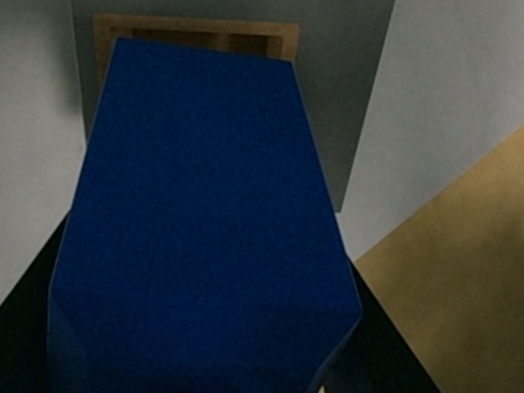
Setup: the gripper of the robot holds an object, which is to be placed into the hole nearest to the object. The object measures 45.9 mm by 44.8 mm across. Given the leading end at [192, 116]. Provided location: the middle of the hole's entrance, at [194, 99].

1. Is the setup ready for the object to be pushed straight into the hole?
No. Tilt the object's tail end 3° left, pivoting on its leading end. Twist it 8° counterclockwise, as seen from its tail end. Then push it straight in.
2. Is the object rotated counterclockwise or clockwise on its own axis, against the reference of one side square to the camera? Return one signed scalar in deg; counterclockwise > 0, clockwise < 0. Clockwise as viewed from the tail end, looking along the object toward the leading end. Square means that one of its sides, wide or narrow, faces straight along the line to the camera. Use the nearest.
-9
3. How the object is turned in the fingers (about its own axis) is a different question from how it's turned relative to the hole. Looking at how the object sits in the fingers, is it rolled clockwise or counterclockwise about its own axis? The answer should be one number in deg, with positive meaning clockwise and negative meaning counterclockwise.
9
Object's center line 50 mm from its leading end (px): [190, 275]
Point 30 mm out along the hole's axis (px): [187, 174]
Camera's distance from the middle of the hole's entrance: 15.2 cm
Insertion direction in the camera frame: [0.01, -0.54, 0.84]
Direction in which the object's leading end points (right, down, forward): [-0.04, -0.54, 0.84]
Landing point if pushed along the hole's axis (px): [194, 99]
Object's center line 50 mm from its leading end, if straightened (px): [177, 277]
